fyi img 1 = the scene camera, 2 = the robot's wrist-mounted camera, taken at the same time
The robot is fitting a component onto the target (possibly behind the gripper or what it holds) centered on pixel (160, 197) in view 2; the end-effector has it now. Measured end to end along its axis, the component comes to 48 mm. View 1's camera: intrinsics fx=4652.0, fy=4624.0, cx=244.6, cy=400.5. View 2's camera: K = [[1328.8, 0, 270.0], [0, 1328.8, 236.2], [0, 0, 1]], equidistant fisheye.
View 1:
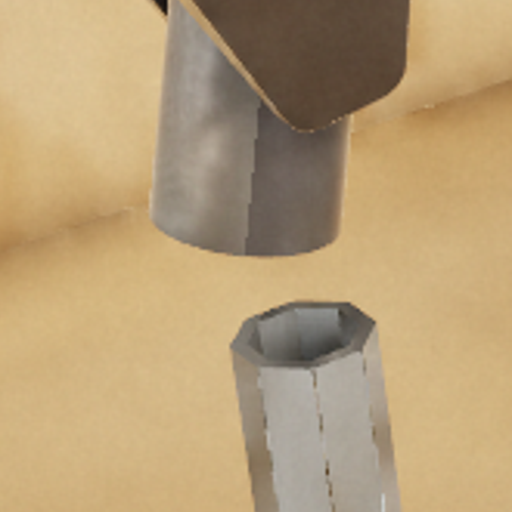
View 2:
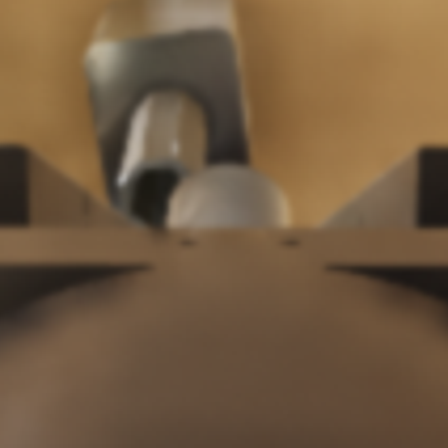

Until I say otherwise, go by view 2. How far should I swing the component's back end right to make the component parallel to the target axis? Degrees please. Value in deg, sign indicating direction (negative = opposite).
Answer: 0.2
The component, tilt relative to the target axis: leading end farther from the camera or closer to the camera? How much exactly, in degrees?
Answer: 13.4° closer
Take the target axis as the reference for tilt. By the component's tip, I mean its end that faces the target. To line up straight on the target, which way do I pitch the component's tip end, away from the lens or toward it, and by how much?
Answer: Away from the lens, 13.4°
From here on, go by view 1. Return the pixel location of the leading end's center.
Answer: (245, 219)
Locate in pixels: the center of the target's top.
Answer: (302, 334)
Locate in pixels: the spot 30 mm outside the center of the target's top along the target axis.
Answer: (258, 24)
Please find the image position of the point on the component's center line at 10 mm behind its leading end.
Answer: (255, 114)
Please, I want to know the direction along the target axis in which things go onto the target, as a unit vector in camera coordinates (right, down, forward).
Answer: [0.13, 0.86, 0.49]
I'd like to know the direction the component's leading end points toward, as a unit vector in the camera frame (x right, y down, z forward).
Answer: [-0.09, 0.91, 0.41]
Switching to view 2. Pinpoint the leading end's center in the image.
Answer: (228, 215)
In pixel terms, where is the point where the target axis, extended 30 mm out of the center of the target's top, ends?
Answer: (151, 275)
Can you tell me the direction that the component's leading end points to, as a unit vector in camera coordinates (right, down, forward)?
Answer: [-0.02, -0.56, 0.83]
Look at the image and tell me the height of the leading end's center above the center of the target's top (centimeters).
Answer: 0.7
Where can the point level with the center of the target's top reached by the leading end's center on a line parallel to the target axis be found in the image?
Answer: (228, 198)
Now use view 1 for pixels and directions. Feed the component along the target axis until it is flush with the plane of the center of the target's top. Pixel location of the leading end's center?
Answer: (255, 291)
